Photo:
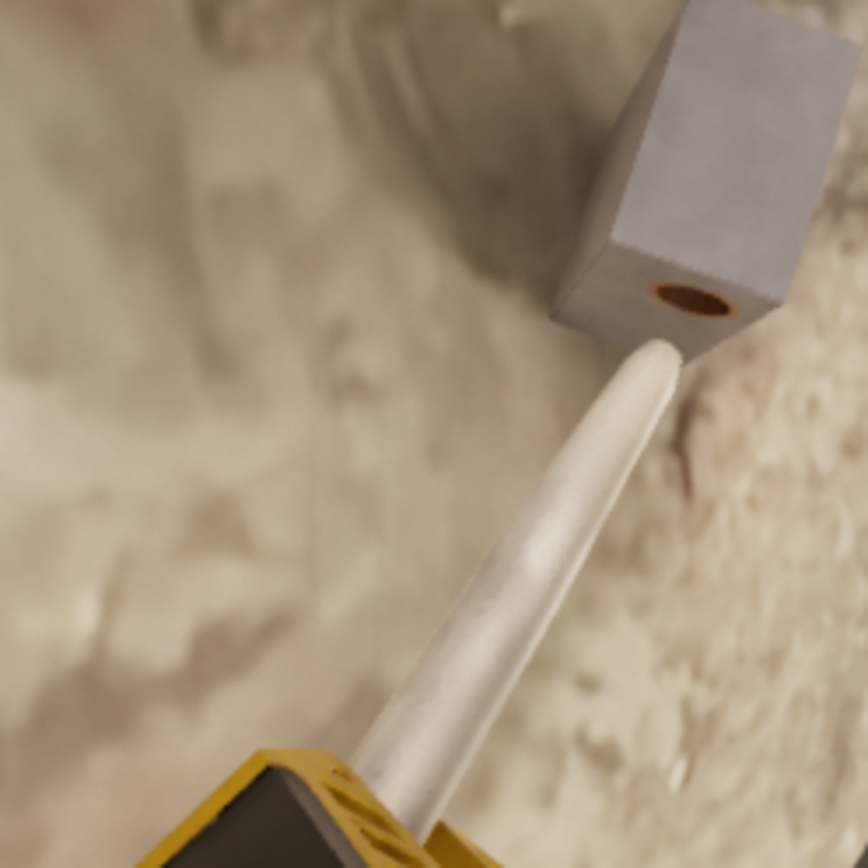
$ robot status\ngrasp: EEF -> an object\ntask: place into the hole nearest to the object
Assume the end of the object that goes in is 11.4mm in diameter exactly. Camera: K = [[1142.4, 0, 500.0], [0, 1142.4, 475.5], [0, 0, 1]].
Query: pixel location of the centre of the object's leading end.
[666, 348]

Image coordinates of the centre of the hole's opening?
[693, 301]

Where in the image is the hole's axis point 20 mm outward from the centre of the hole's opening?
[655, 418]

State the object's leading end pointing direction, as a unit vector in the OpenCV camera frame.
[0.53, -0.82, 0.23]

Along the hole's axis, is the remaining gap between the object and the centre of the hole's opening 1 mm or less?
No

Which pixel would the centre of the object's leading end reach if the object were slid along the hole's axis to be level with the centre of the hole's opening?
[680, 303]

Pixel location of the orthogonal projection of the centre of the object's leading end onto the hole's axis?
[678, 346]

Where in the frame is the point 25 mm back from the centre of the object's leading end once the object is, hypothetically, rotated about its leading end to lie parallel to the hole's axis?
[619, 493]

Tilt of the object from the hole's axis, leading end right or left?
Right

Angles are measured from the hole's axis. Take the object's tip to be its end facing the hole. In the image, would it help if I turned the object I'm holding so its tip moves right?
No

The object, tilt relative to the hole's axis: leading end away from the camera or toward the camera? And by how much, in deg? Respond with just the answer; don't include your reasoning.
Away, 9°

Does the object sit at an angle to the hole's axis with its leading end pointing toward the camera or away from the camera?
Away

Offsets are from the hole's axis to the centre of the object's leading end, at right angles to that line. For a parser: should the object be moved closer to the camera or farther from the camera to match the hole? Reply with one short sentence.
It should be moved closer to the camera.

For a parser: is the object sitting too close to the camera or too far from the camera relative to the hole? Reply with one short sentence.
It is too far from the camera.
